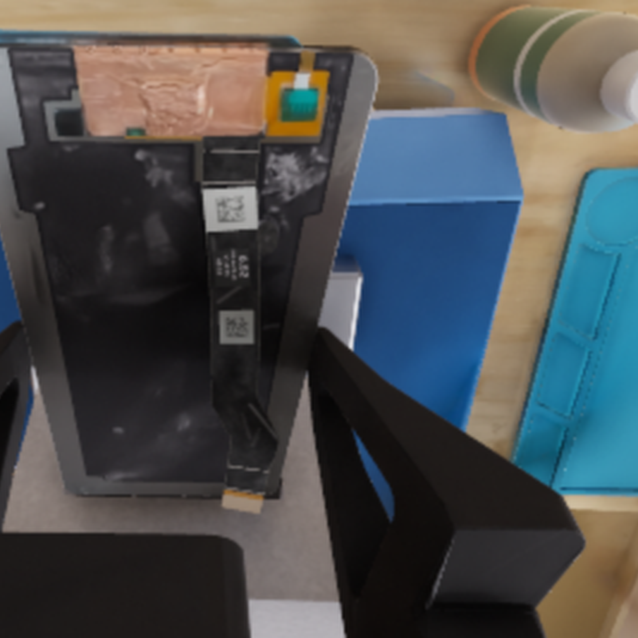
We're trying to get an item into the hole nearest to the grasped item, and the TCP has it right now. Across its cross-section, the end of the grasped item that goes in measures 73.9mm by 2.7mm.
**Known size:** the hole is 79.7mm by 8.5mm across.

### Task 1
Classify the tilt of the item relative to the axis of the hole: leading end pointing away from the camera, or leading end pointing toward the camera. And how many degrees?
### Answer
Away, 1°
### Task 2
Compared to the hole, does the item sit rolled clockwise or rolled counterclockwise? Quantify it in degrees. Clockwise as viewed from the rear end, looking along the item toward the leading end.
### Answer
Counterclockwise, 2°
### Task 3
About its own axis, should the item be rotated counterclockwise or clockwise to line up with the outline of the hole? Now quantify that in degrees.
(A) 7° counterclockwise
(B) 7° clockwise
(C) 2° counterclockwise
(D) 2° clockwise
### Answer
D
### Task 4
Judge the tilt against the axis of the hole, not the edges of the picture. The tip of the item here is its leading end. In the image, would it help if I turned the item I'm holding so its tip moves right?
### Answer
Yes
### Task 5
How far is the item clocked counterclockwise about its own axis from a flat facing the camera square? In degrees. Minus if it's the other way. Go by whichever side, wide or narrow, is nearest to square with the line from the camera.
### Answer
-1
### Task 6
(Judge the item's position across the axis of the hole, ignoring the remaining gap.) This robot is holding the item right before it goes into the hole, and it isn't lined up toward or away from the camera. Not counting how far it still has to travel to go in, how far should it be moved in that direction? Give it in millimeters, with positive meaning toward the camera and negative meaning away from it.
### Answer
-4.6 mm
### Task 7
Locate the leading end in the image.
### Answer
(170, 492)
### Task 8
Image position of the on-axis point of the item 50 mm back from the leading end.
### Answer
(170, 409)
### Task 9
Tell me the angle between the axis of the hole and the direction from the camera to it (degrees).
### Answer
29°
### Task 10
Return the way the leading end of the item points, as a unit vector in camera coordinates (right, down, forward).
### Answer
[-0.02, 0.71, 0.70]
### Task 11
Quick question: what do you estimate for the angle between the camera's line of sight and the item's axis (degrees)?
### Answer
28°
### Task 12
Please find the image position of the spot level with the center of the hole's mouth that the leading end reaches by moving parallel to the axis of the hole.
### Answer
(171, 499)
